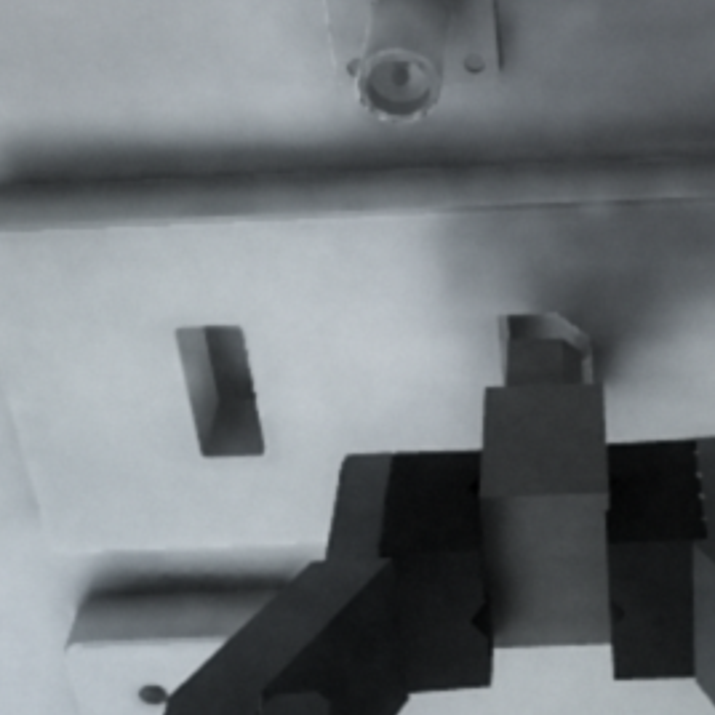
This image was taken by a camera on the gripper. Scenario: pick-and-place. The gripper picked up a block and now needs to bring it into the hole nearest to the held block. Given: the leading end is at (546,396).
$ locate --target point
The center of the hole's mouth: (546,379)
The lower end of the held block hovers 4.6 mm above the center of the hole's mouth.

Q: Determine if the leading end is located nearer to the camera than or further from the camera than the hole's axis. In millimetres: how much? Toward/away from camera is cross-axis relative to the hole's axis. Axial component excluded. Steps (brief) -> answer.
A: Leading end at (546,396), hole at (546,379)
Gap along the axis ≈ 4.6 mm
Pushed straight in, it lands at (547,368)
Its miss has a component of 10.2 px nearer to the camera
Scale that way ≈ 6.71 px/mm
Offset = 10.2 / 6.71 = 1.5 mm
Answer: Nearer, 1.5 mm

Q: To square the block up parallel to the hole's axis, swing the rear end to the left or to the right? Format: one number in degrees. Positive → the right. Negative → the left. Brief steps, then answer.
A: Leading end at (546,396)
20 mm back along its center line: (547,529)
If it were straight, that would be at (544,529)
The difference has a component of 3.0 px to the right
At about 9.84 px/mm, that's 3.0 / 9.84 = 0.3 mm
Its rear end leans asin(0.3 / 20) = 1° that way, so its leading end points to the left
Answer: -1
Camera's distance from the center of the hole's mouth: 19.3 cm
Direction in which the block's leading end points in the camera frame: [-0.04, -0.50, 0.87]
